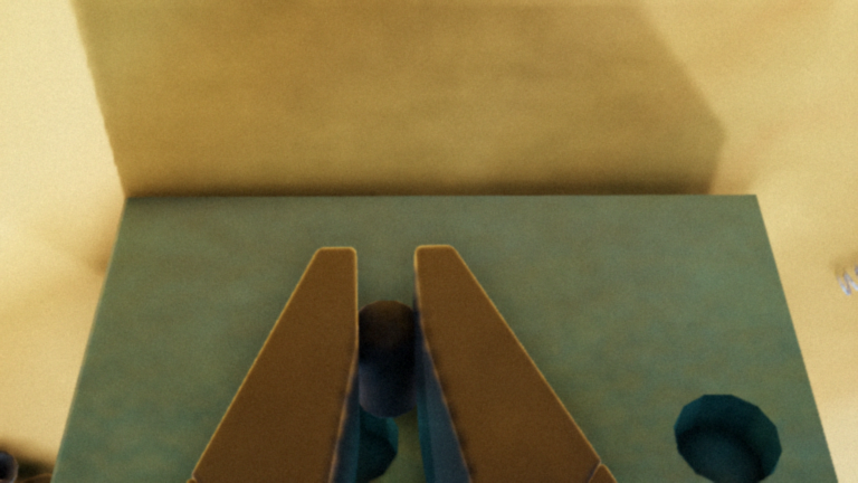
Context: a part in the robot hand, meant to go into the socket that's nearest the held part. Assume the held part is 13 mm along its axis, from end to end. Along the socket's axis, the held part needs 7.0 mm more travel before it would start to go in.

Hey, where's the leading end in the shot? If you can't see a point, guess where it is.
(388, 394)

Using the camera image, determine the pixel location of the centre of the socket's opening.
(346, 440)

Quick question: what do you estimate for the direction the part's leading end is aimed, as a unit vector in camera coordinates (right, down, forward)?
[0.00, 0.73, 0.69]

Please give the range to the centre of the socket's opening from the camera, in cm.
12.8 cm

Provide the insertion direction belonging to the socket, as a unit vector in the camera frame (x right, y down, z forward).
[0.01, 0.65, 0.76]

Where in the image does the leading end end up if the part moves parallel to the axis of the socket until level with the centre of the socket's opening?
(390, 424)

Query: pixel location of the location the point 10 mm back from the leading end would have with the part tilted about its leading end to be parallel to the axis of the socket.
(385, 345)

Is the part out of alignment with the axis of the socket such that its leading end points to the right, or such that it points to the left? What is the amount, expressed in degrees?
1.1° left

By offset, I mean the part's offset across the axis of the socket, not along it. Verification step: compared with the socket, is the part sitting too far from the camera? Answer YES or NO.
YES

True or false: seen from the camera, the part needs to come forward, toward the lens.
True

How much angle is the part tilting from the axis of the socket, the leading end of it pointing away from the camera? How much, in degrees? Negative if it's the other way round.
-5.9
